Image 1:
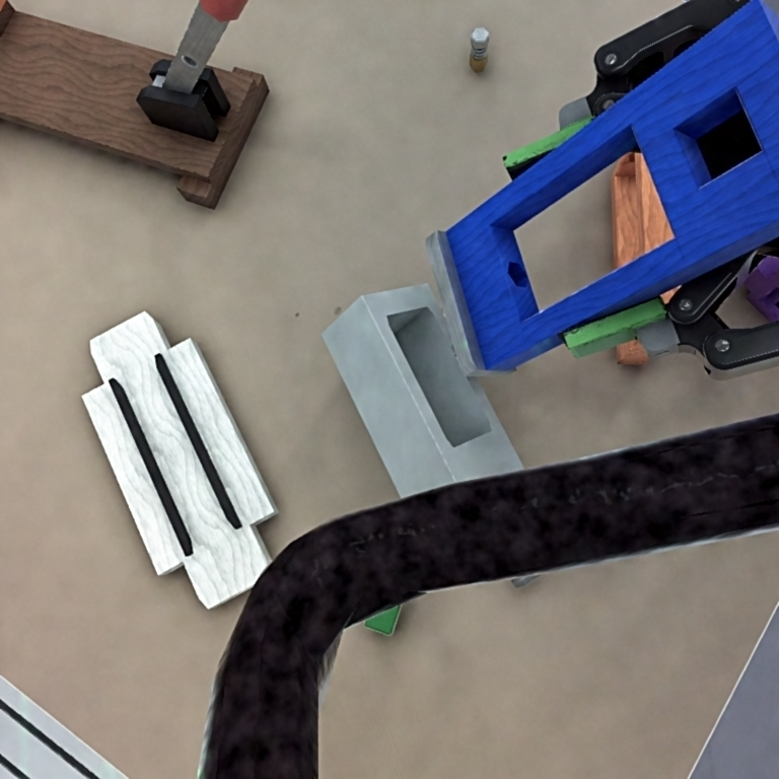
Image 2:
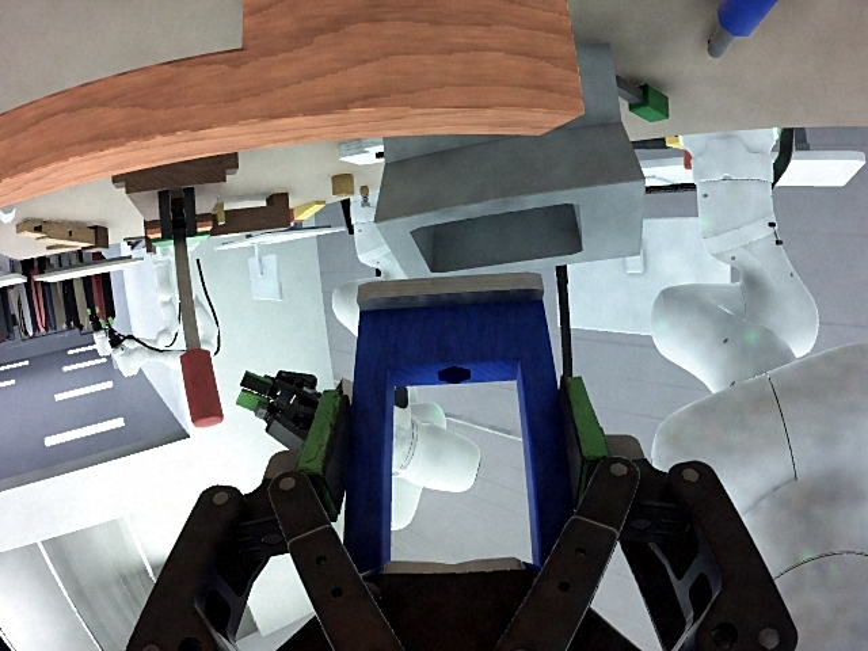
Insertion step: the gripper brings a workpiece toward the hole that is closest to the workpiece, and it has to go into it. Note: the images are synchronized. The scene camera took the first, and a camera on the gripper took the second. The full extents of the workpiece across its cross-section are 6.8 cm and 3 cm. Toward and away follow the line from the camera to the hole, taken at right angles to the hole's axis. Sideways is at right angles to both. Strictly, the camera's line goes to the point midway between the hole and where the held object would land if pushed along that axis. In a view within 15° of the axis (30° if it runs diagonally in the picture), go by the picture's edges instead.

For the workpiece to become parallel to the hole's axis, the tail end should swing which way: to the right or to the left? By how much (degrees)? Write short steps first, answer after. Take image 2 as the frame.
Leading end at (451, 300)
50 mm back along its center line: (456, 421)
If it were straight, that would be at (446, 424)
The difference has a component of 9.8 px to the right
At about 2.98 px/mm, that's 9.8 / 2.98 = 3.3 mm
Its tail end leans asin(3.3 / 50) = 4° that way, so its leading end points to the left
Answer: left, 4°
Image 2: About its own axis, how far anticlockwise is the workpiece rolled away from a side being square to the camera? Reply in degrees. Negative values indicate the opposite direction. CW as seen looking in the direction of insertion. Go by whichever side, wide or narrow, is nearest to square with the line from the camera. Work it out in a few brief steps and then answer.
Across its leading end, its midline runs from (365, 305) to (537, 295)
Square to the camera, that would run from (365, 304) to (537, 297)
So it's rolled about 2° anticlockwise
Answer: 2
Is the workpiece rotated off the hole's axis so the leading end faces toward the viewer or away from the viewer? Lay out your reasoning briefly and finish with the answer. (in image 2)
If it were straight, the workpiece would be seen about 56° from end-on
It's seen about 53° from end-on
Its tail end leans 56 - 53 = 3° toward the viewer, so its leading end points away from the viewer
Answer: away
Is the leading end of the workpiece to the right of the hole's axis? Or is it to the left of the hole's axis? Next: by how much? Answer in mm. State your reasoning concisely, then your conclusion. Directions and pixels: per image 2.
Leading end at (451, 300), hole at (499, 240)
Gap along the axis ≈ 29.6 mm
Pushed straight in, it lands at (453, 242)
Its miss has a component of 46.2 px to the left
Scale that way ≈ 2.35 px/mm
Offset = 46.2 / 2.35 = 19.7 mm
Answer: left, 19.7 mm
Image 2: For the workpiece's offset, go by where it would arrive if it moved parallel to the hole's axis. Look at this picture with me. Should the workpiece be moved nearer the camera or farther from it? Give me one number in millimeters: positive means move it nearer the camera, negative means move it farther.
+1.4 mm
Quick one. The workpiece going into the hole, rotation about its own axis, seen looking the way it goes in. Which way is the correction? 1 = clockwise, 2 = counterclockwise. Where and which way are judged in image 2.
2
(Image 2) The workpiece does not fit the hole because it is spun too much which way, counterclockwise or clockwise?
clockwise
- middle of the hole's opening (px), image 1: (439, 373)
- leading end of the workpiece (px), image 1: (464, 307)
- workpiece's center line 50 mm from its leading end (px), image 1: (549, 254)
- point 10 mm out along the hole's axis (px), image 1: (452, 364)
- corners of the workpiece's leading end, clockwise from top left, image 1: (422, 238), (467, 246), (506, 377), (461, 376)
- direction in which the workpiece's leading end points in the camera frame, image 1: [-0.62, 0.35, 0.71]
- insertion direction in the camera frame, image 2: [0.05, -0.86, 0.51]
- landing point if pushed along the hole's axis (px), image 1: (426, 337)
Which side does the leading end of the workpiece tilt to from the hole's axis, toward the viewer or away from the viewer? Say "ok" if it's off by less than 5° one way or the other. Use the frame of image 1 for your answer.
ok
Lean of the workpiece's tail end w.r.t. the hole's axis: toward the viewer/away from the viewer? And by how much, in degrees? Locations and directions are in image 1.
away, 1°
